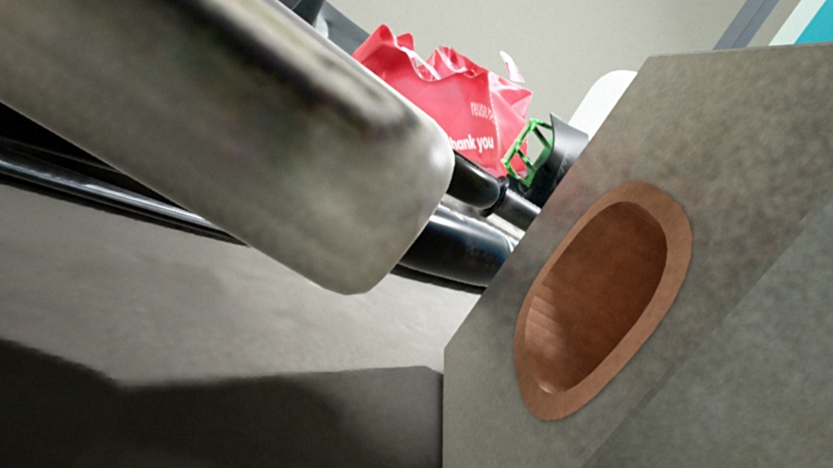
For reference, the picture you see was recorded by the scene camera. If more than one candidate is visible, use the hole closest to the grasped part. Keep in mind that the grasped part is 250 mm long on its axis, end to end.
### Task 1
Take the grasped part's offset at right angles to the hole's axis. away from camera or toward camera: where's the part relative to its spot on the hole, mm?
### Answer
away from camera, 1.9 mm
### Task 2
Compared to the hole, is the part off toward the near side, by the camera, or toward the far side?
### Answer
Toward the far side, 1.9 mm.
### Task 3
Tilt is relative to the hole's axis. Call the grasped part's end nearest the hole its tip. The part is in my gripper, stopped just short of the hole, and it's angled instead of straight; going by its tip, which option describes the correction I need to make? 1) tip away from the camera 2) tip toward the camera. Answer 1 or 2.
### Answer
2
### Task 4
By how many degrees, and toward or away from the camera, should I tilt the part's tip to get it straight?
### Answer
5 degrees, toward the camera.
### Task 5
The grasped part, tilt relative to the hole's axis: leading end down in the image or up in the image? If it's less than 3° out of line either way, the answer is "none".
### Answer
Down
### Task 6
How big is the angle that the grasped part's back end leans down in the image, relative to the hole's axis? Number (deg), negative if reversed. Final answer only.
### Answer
-4
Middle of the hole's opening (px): [584, 290]
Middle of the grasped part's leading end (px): [411, 221]
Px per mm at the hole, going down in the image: 5.5
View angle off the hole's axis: 64°
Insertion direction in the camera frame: [0.84, 0.48, 0.23]
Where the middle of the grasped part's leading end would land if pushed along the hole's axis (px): [566, 311]
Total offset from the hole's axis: 5.4 mm
